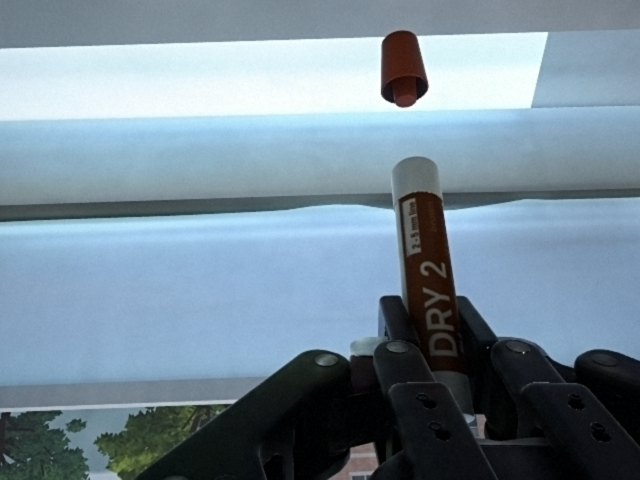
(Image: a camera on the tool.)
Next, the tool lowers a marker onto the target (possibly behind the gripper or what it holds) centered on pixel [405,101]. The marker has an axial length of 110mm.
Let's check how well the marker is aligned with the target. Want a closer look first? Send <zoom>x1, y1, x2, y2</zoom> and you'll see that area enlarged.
<zoom>320, 20, 530, 230</zoom>
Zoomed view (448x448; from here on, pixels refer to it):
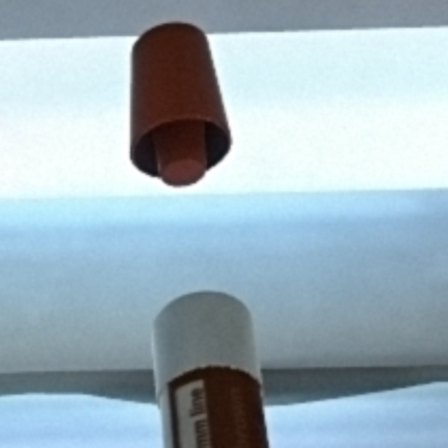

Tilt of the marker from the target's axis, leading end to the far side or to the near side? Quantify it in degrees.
14° to the far side

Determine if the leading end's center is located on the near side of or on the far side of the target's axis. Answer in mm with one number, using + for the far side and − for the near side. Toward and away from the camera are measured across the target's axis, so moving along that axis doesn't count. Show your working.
Leading end at [201, 323], target at [183, 174]
Gap along the axis ≈ 28.8 mm
Pushed straight on, it lands at [185, 185]
Its miss has a component of 11.2 px to the far side
Scale that way ≈ 3.12 px/mm
Offset = 11.2 / 3.12 = 3.6 mm
Answer: 3.6
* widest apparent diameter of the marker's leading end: 102 px
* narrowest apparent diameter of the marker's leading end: 66 px
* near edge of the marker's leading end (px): [197, 289]
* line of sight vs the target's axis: 56°
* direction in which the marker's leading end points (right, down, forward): [0.01, -0.83, 0.55]
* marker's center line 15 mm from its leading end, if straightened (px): [209, 400]
